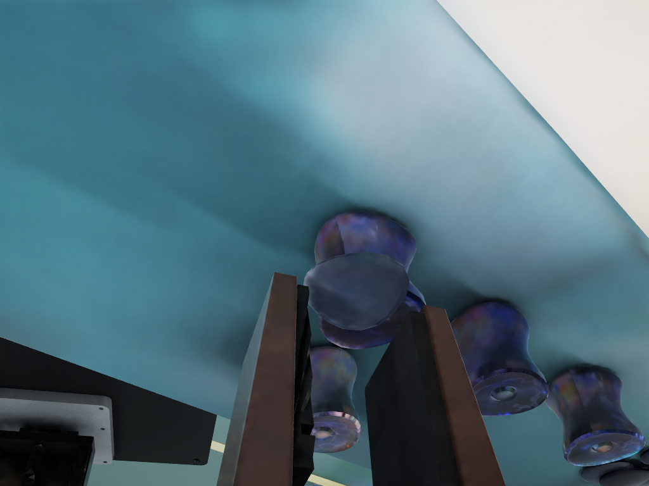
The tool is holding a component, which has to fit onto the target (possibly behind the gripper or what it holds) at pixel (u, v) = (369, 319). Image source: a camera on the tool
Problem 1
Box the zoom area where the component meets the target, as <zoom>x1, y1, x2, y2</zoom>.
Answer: <zoom>220, 160, 490, 430</zoom>
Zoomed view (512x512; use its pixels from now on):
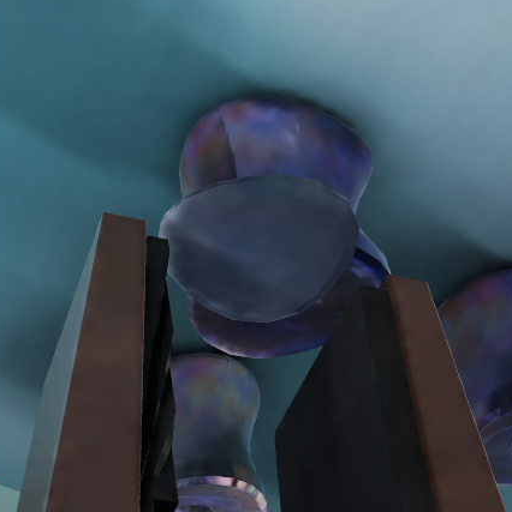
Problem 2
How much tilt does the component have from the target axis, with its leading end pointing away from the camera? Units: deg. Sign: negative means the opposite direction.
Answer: 7
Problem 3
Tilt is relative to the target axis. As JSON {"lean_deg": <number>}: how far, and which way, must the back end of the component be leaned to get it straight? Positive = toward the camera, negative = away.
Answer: {"lean_deg": -7}
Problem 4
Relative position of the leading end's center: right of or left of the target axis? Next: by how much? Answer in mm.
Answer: 2.1 mm left
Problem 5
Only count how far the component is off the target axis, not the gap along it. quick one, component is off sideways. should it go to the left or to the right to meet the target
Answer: to the right
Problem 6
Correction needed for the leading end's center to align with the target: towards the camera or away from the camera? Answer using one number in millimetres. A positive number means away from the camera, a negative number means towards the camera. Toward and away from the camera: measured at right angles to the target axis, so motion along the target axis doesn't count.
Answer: 12.7
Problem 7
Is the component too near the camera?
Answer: Yes
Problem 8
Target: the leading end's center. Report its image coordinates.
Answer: [258, 244]
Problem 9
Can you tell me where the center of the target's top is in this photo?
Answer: [283, 301]
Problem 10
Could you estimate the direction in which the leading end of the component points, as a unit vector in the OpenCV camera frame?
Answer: [-0.03, -0.63, 0.78]
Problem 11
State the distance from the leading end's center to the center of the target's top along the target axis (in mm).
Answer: 2.0
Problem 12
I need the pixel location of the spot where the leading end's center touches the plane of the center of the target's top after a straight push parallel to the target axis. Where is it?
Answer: [256, 229]
